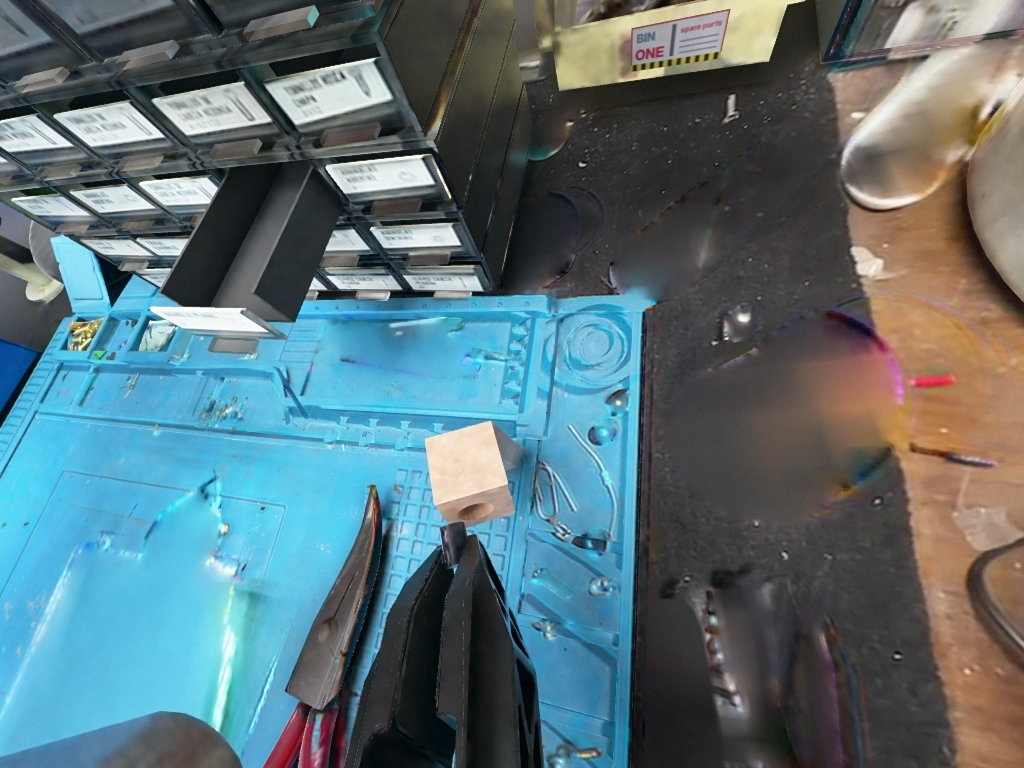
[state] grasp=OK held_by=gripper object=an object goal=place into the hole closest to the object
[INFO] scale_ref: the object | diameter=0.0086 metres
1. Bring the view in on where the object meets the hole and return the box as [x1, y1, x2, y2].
[380, 440, 550, 610]
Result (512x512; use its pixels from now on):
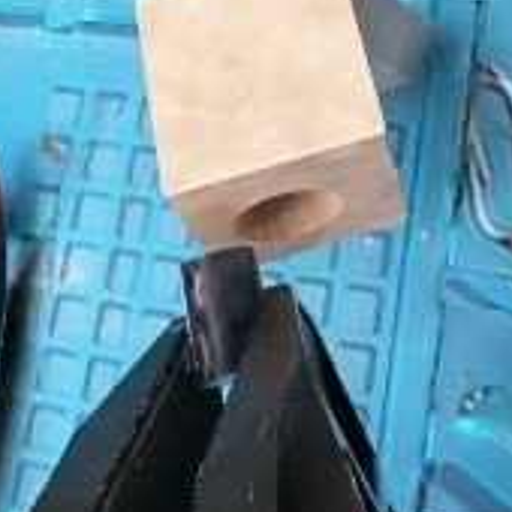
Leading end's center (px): [216, 258]
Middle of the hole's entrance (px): [287, 216]
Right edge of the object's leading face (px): [255, 248]
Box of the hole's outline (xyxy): [231, 189, 342, 241]
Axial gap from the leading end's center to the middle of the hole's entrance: 3 mm
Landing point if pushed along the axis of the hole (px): [212, 232]
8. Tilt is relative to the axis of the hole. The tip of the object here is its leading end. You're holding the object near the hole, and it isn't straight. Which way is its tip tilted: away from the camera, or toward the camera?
toward
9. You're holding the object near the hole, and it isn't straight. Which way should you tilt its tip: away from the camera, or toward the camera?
away
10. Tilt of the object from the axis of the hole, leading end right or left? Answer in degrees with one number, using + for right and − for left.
-1
